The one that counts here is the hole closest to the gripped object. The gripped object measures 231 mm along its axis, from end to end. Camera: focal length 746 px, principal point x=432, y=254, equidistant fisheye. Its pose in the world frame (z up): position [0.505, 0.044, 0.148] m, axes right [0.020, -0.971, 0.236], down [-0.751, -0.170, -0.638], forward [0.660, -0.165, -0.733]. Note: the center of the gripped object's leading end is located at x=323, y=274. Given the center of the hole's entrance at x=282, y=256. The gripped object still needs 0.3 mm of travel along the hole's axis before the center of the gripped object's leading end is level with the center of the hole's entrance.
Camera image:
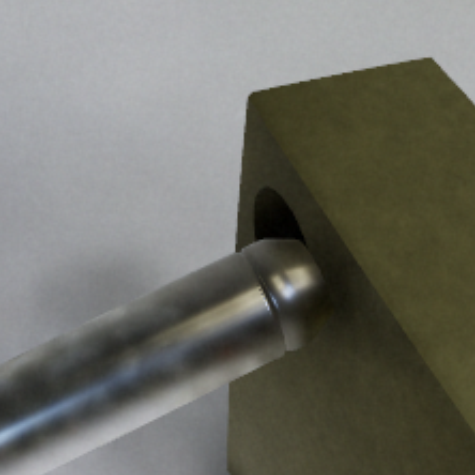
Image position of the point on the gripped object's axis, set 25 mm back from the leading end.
x=83, y=380

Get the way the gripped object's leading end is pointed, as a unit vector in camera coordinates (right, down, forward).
[0.84, -0.38, 0.38]

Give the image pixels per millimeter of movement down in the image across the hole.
9.1

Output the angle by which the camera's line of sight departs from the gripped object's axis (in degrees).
76 degrees

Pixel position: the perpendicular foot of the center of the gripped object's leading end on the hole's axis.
x=279, y=257

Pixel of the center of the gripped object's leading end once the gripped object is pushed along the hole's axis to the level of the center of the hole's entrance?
x=326, y=273

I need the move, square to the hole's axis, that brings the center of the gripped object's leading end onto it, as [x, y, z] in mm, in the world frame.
[6.9, 4.8, -6.9]

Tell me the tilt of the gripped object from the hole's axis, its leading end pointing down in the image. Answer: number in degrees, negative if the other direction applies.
-5

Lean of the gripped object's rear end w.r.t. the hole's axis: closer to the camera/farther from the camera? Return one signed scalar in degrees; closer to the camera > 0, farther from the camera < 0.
-8

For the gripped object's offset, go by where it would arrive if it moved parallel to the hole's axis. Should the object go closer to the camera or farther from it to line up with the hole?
Farther

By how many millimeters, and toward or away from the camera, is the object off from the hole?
10.4 mm toward the camera.

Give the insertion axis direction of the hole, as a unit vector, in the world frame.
[0.57, -0.82, 0.00]

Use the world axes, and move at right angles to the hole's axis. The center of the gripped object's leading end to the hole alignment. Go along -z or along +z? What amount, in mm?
-z, 6.9 mm

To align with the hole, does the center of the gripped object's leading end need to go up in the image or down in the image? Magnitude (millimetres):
up, 3.0 mm

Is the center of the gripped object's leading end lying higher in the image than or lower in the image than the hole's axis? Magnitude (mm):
lower, 3.0 mm

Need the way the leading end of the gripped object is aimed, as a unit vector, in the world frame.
[0.55, -0.82, 0.16]
